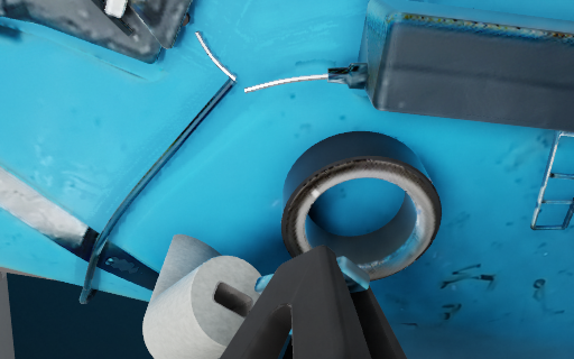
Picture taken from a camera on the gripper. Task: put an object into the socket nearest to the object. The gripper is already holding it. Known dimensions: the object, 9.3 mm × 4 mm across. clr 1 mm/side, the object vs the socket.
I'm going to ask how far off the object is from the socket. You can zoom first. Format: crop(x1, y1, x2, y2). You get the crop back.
crop(210, 159, 410, 359)
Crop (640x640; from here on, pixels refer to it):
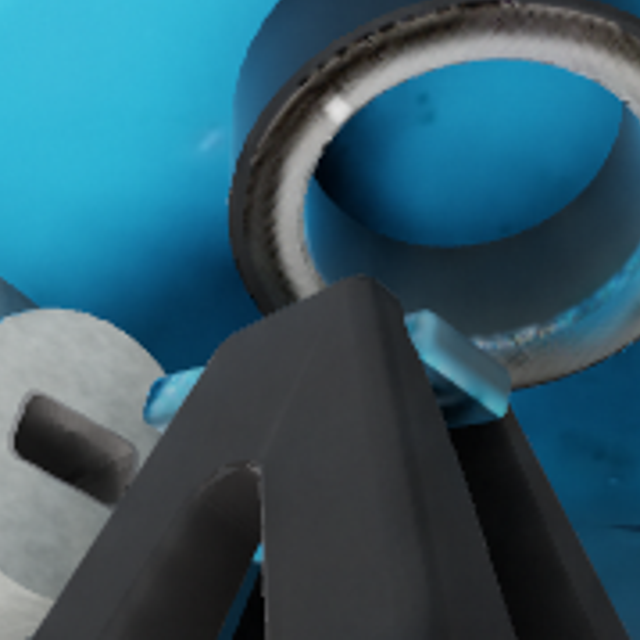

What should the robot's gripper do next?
Swing the object's rear end 10 deg up in the image, pivoting on its leading end. Shift the object 2.5 mm up in the image. Then guide it straight in.
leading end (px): (185, 426)
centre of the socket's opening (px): (75, 450)
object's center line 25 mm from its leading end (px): (423, 374)
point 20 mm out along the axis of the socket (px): (206, 377)
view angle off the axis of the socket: 34 deg

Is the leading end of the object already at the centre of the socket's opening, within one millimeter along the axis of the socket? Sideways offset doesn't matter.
no
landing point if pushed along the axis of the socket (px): (84, 478)
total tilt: 10 deg
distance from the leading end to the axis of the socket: 2.5 mm
